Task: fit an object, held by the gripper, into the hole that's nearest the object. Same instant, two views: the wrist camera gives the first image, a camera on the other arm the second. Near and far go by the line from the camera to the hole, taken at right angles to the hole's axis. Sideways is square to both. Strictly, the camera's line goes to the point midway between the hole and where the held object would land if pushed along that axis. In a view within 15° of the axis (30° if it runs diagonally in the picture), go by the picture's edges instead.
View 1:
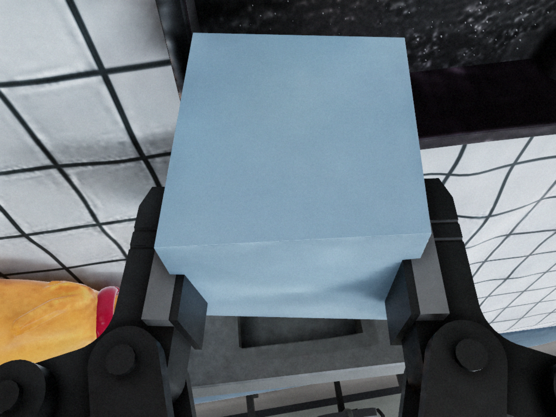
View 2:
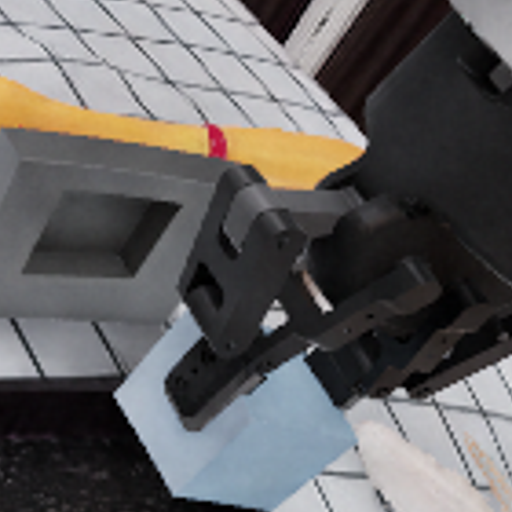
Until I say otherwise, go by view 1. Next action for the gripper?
Swing the object's tail end 4° further from the camera, pivoting on its leading end. Twist it 8° anticlockwise, as seen from its tail end. Shift the object 15 mm further from the camera. Then slide it straight in.
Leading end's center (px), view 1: (294, 228)
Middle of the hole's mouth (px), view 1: (293, 282)
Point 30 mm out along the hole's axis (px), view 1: (294, 252)
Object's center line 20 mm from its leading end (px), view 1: (294, 192)
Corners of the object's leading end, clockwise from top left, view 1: (214, 153), (378, 155), (392, 320), (194, 315)
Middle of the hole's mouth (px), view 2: (100, 238)
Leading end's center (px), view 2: (204, 362)
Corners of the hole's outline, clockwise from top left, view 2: (64, 188), (183, 204), (130, 282), (19, 275)
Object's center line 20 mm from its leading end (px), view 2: (229, 405)
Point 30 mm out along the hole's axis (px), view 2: (132, 293)
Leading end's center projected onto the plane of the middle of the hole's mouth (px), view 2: (119, 215)
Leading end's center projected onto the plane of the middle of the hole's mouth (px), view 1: (292, 314)

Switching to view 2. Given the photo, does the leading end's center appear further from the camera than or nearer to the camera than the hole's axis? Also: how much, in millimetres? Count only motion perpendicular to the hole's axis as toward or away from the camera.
9 mm nearer
